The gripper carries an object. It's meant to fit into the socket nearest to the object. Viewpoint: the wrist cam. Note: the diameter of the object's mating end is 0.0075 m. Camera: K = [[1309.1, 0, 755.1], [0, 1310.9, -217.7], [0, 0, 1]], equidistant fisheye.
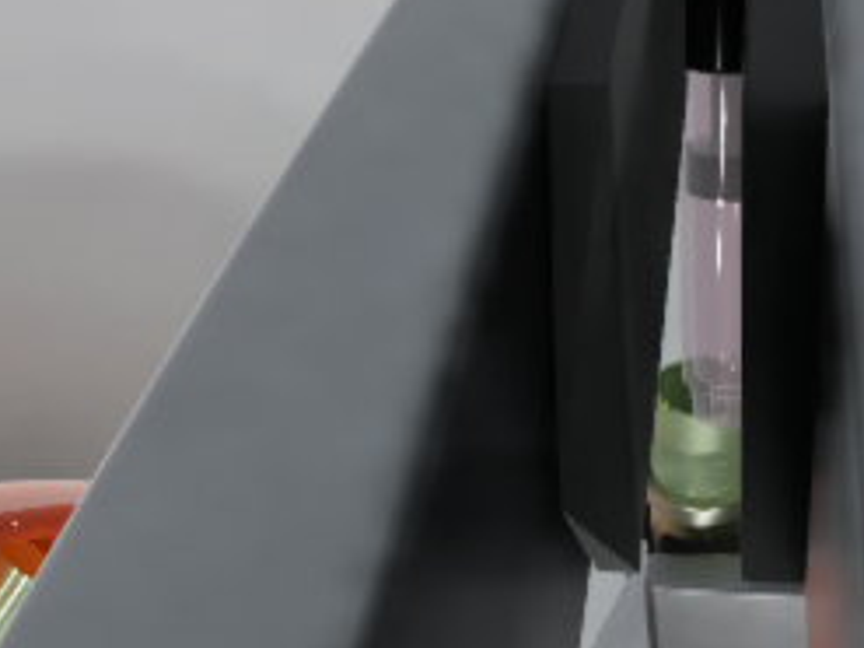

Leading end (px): (727, 413)
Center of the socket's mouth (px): (701, 385)
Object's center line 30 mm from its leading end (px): (729, 56)
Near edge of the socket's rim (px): (700, 415)
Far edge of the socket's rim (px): (701, 357)
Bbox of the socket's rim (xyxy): [659, 358, 743, 414]
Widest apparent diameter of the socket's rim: 84 px
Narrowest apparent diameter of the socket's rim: 57 px
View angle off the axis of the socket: 46 degrees
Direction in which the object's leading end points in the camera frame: [-0.01, 1.00, 0.03]
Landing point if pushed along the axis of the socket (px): (727, 442)
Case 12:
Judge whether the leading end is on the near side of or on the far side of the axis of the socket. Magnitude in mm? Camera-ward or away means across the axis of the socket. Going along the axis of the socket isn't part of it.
Near side, 7 mm
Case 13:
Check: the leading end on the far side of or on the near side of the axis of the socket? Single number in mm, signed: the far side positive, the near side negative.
-7
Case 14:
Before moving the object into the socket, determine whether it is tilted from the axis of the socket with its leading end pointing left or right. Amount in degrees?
0 degrees
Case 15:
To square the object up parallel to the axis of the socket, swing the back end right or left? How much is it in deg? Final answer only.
0 degrees
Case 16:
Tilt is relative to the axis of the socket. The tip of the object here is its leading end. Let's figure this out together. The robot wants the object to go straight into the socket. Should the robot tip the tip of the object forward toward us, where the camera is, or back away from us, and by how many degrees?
Back away from us, 16 degrees.
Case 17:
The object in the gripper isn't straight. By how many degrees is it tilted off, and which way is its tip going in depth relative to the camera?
16°, tip toward the camera
